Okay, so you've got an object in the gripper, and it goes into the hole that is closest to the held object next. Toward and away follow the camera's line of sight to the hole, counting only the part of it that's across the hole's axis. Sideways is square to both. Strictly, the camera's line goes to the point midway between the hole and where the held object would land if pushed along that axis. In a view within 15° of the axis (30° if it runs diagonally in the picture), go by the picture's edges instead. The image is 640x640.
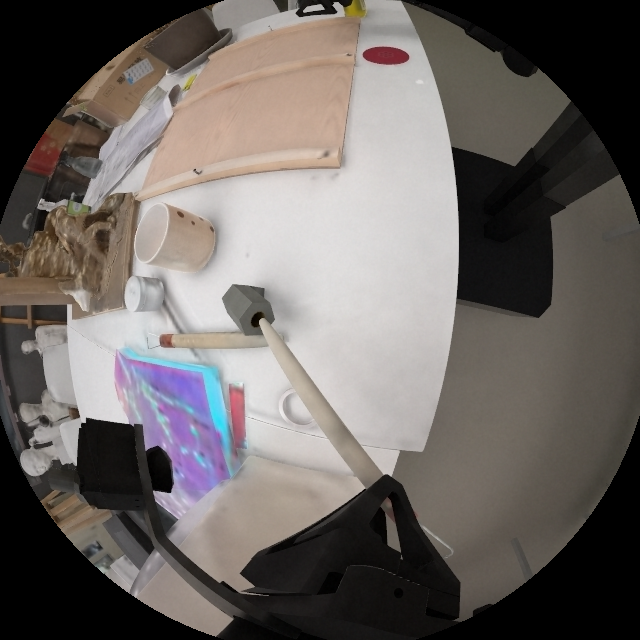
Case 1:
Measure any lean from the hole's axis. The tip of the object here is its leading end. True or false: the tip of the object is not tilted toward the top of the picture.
False
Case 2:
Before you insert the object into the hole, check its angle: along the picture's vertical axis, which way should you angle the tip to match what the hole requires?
Down
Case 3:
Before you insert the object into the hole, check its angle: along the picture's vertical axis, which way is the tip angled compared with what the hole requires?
Up
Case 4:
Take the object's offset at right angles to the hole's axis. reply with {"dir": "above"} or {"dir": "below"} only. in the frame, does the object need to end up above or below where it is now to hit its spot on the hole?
{"dir": "below"}
